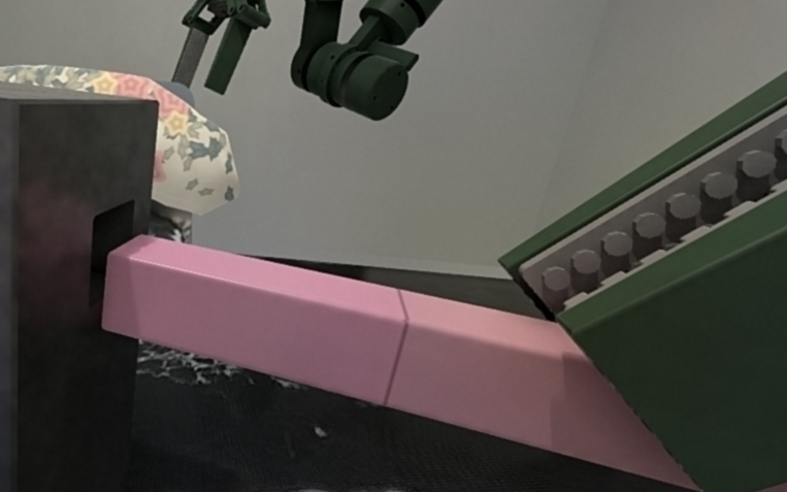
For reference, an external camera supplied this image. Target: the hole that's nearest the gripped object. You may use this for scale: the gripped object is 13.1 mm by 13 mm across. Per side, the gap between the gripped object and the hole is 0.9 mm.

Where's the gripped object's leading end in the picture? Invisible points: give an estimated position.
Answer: [120, 278]

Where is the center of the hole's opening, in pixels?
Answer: [113, 250]

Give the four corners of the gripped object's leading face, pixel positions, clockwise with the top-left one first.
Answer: [106, 251], [139, 232], [132, 301], [99, 330]

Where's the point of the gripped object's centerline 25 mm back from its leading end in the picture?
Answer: [269, 314]

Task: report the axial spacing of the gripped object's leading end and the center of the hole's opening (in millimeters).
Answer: 1.6

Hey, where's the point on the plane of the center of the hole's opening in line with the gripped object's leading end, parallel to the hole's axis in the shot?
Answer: [112, 276]

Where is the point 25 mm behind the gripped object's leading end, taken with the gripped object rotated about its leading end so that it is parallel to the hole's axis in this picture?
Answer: [269, 313]

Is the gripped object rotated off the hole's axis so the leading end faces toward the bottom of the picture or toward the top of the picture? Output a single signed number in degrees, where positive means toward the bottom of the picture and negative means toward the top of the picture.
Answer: 0

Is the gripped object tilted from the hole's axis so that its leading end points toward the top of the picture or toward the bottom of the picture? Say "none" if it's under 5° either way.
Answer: none

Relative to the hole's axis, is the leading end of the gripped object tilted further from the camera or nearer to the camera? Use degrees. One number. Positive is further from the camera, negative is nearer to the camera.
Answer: -1

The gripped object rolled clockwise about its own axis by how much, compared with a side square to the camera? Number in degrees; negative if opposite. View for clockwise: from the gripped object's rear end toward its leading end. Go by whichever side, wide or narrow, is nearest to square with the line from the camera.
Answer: -23

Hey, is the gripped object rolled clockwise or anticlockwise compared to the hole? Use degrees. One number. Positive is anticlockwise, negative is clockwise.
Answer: -1

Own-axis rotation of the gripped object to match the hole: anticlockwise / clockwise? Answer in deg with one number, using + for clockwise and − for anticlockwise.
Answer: -1

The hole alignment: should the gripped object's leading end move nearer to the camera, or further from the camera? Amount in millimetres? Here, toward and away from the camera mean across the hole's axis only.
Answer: 2.1 mm nearer
